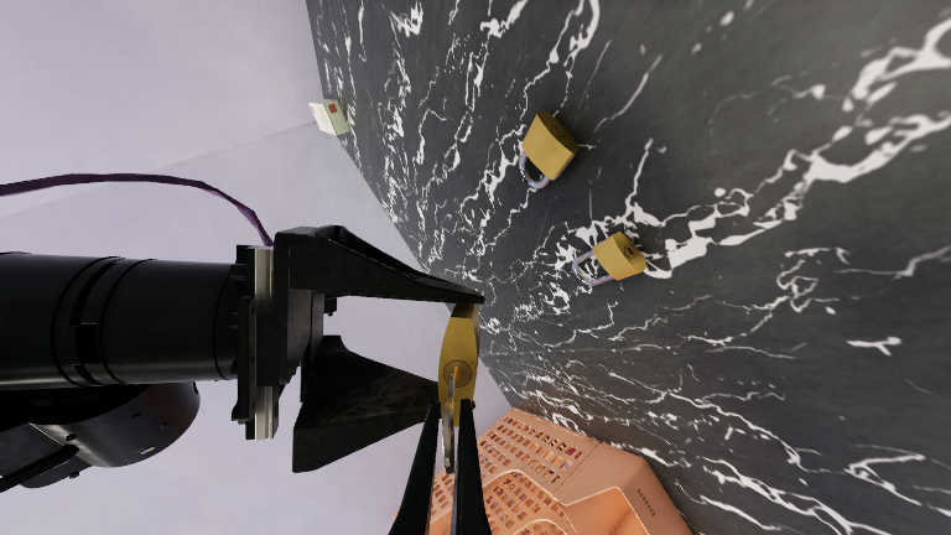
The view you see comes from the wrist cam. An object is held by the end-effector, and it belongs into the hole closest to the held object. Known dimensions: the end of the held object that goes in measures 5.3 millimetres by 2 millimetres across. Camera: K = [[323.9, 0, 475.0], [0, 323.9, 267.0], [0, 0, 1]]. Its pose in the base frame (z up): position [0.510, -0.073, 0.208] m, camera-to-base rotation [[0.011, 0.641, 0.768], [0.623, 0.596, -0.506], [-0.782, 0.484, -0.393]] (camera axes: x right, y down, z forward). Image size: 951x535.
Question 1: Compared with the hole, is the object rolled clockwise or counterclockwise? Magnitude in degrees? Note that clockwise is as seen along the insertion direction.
Counterclockwise, 9°
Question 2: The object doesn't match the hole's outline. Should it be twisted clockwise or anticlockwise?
clockwise
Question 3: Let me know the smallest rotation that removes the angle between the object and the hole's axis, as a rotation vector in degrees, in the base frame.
[4, -1, 7]
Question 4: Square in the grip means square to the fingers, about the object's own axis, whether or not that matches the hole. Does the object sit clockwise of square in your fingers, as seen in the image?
No
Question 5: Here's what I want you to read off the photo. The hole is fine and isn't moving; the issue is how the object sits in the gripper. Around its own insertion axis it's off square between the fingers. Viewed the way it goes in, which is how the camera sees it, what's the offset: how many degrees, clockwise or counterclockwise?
11 degrees counterclockwise
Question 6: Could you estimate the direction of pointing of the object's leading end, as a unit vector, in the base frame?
[0.59, -0.66, -0.47]
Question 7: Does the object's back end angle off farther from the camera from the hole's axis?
Yes
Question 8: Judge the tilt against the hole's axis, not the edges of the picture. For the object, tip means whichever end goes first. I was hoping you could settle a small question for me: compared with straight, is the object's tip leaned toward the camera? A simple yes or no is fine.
Yes
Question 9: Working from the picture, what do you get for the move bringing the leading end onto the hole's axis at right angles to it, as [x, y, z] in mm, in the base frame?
[0.3, 1.3, -1.1]
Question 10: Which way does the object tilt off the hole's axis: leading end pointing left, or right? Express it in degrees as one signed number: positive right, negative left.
-6
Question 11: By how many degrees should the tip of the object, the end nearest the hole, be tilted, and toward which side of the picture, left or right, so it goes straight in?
6° to the right
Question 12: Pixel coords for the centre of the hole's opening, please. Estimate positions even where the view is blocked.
(457, 374)
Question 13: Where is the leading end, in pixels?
(452, 376)
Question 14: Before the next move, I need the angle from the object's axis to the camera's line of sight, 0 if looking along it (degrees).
32°
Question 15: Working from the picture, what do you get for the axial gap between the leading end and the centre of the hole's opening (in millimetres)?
3.0 mm
